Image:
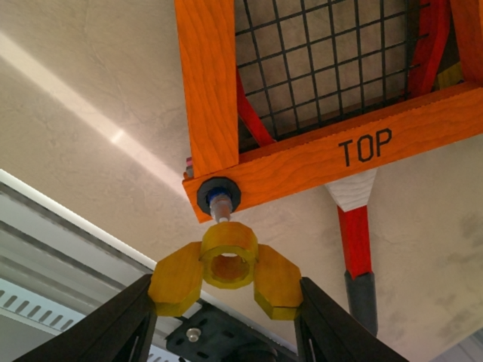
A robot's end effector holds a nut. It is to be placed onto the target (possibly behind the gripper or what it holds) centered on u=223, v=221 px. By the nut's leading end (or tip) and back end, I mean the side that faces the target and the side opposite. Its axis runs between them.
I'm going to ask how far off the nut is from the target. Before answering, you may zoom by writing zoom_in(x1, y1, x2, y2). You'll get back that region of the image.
zoom_in(150, 160, 310, 320)
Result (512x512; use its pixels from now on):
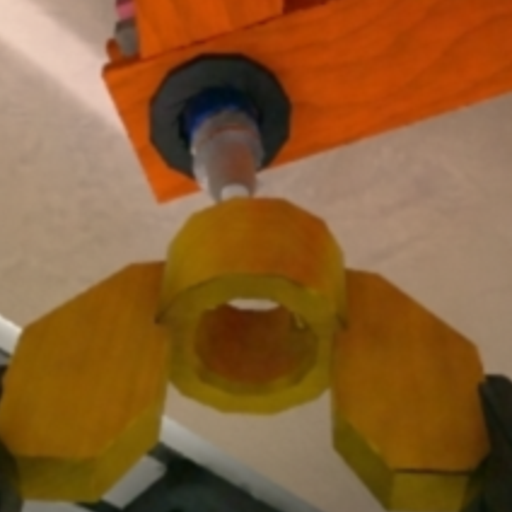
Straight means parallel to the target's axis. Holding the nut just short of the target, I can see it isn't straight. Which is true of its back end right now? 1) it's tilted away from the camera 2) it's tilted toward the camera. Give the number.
1
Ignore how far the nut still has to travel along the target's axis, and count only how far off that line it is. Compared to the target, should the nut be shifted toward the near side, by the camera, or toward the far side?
Toward the far side, 6.2 mm.
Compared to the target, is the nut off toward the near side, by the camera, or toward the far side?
Toward the near side, 6.2 mm.
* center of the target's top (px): (234, 197)
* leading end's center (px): (255, 264)
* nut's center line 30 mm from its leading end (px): (243, 478)
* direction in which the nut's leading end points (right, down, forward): [0.00, -0.48, 0.88]
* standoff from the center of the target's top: 24.9 mm
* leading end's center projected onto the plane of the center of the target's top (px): (236, 162)
